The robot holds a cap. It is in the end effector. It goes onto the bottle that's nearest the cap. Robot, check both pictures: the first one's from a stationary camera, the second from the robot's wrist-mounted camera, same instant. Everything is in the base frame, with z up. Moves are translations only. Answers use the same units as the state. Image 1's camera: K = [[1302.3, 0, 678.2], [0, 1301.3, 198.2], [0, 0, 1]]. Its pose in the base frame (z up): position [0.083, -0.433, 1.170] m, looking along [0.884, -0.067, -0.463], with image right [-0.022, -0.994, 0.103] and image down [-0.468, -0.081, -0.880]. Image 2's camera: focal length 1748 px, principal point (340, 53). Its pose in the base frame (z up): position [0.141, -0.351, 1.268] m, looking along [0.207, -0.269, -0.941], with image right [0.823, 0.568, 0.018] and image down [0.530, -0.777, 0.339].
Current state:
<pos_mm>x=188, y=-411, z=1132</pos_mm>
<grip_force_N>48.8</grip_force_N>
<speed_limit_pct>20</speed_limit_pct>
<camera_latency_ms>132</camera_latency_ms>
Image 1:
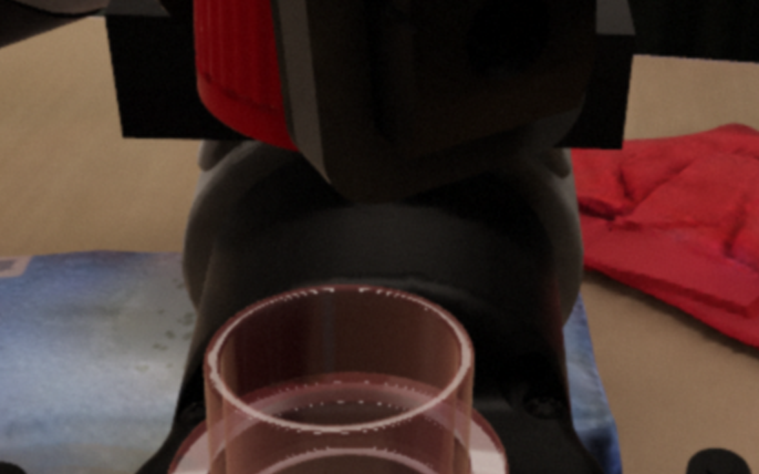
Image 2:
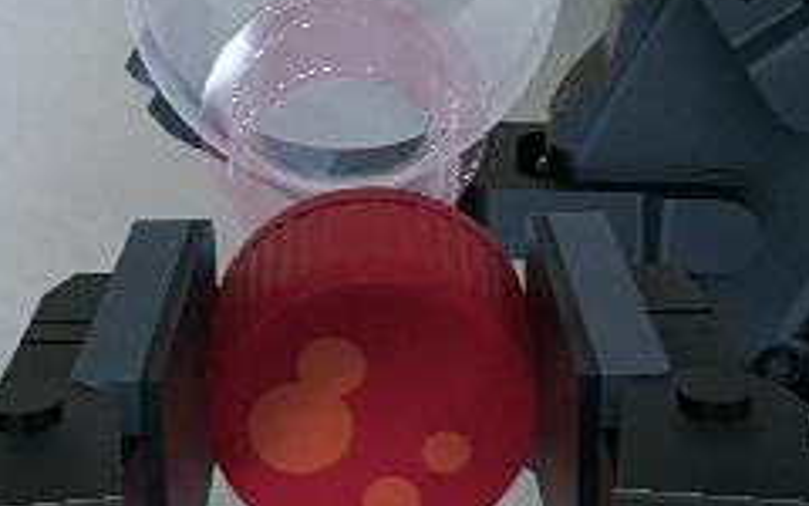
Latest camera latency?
132 ms
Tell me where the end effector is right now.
x=188, y=-411, z=1132
